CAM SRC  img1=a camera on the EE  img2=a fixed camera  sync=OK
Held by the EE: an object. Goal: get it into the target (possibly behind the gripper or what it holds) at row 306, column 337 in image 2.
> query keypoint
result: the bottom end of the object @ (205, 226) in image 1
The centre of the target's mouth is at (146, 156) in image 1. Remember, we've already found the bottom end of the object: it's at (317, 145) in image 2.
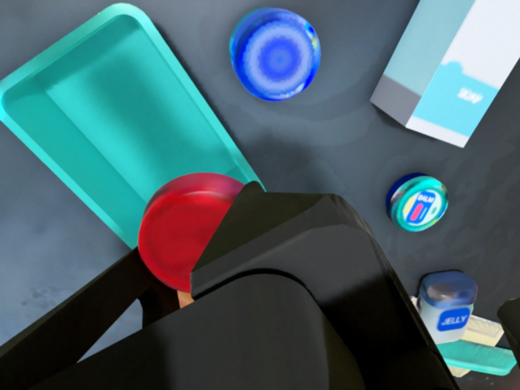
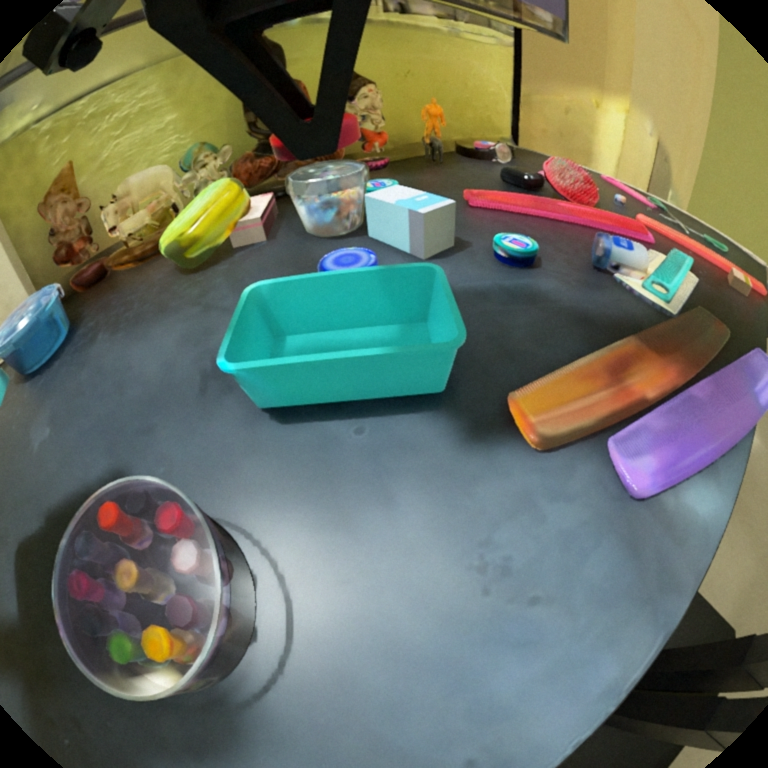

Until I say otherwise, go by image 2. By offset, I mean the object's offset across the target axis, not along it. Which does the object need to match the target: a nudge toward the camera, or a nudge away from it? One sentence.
It needs a nudge toward the camera.
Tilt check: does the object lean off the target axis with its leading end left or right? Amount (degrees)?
Right, 5°
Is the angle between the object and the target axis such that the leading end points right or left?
Right
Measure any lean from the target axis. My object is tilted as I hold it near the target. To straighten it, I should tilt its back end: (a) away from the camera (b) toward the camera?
a
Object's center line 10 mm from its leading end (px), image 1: (204, 247)
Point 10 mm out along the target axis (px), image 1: (146, 166)
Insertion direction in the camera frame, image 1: [-0.23, -0.49, 0.84]
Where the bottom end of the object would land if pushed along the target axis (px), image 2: (340, 285)
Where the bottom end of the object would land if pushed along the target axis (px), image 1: (184, 133)
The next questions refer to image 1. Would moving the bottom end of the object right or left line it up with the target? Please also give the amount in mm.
Left, 17 mm
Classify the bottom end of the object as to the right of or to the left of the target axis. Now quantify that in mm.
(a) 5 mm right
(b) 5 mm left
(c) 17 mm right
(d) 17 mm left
c
